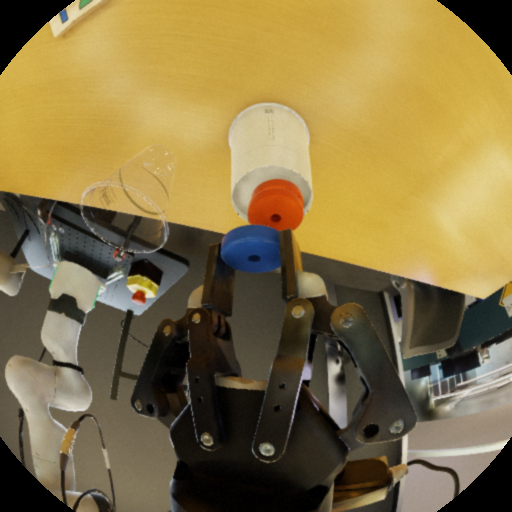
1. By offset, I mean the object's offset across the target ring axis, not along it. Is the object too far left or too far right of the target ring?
left

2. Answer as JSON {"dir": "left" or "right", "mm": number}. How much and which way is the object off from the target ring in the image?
{"dir": "left", "mm": 12.9}

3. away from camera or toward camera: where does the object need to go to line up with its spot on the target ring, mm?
away from camera, 4.9 mm

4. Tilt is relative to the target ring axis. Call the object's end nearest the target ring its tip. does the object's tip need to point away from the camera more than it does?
yes

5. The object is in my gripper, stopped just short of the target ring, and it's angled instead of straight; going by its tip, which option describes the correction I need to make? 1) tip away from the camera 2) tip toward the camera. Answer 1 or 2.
1

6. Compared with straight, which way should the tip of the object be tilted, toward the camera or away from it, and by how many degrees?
Away from the camera, 4.9°
